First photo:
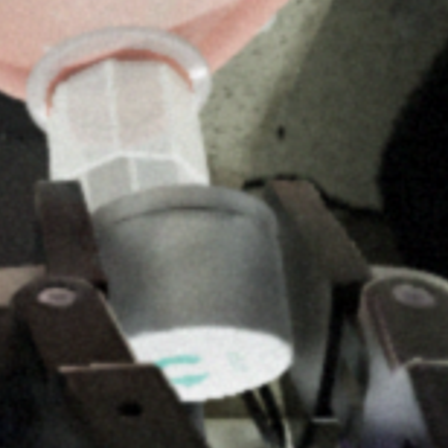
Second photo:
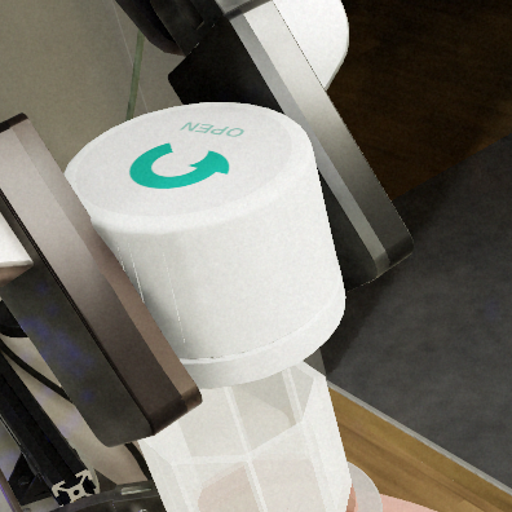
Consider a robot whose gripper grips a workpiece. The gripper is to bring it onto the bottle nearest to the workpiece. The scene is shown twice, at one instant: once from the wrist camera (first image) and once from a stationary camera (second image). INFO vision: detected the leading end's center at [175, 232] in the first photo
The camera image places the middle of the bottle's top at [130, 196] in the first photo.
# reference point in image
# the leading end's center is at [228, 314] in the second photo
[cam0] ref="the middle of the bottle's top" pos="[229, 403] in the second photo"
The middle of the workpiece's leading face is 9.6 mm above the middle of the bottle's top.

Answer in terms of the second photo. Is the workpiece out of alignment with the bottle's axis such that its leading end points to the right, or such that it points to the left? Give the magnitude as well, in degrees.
Left, 1°

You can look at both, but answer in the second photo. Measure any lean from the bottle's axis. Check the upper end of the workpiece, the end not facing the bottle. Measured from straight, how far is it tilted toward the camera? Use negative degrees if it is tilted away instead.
4°

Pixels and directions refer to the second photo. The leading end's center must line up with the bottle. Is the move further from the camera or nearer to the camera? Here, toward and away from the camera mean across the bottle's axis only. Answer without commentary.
Nearer

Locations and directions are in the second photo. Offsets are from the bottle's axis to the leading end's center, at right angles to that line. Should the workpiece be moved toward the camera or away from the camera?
toward the camera

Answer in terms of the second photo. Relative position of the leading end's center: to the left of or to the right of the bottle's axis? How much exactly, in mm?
Right, 3.3 mm

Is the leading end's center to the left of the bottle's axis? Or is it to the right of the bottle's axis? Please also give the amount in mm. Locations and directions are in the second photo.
Right, 3.3 mm

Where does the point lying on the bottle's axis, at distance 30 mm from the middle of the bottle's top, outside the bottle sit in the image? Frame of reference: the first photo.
[151, 359]

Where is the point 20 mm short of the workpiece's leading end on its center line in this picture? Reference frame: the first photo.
[189, 349]

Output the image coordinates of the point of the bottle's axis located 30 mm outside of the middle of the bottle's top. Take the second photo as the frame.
[165, 201]

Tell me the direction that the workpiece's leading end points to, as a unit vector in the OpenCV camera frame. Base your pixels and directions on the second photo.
[0.09, 0.70, 0.71]

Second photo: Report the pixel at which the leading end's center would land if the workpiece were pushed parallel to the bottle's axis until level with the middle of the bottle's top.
[245, 372]

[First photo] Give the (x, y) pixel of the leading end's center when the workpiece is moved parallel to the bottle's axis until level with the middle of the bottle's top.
[168, 183]

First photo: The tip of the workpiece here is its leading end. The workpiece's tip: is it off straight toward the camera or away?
Toward, by 4°.
